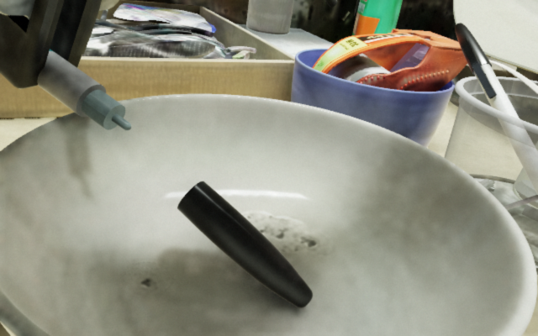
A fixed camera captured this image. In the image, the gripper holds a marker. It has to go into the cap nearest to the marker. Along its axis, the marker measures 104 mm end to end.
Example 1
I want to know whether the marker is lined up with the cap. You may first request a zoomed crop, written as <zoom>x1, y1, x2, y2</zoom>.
<zoom>10, 0, 240, 230</zoom>
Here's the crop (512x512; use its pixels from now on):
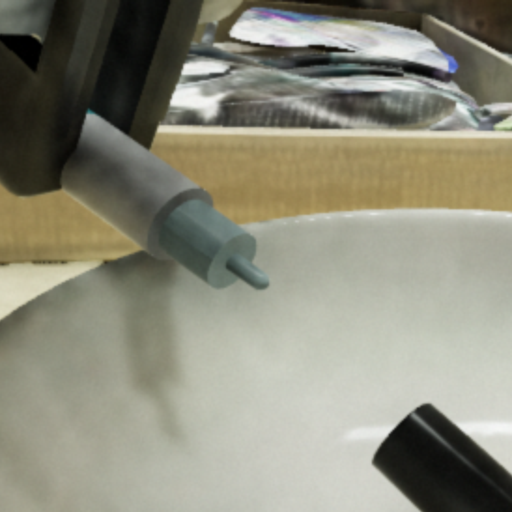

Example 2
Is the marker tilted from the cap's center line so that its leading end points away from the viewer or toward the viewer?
Toward

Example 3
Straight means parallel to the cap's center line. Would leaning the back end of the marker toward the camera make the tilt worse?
No

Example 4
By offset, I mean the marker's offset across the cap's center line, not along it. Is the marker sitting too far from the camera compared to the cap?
No

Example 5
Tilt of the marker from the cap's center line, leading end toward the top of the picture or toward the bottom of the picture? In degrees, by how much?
Up, 6 degrees

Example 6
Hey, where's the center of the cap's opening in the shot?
(400, 432)

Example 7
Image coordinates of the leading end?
(267, 286)

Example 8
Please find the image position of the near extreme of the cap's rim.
(395, 428)

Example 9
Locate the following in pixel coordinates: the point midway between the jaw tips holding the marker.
(40, 146)

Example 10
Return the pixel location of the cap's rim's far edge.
(405, 437)

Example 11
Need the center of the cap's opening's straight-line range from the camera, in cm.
13.7 cm

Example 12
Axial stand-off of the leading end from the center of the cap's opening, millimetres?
27.8 mm

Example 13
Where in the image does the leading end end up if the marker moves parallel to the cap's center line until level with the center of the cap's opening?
(408, 414)

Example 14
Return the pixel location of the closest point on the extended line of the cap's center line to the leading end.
(264, 309)

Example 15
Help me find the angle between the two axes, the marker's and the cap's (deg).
8 degrees
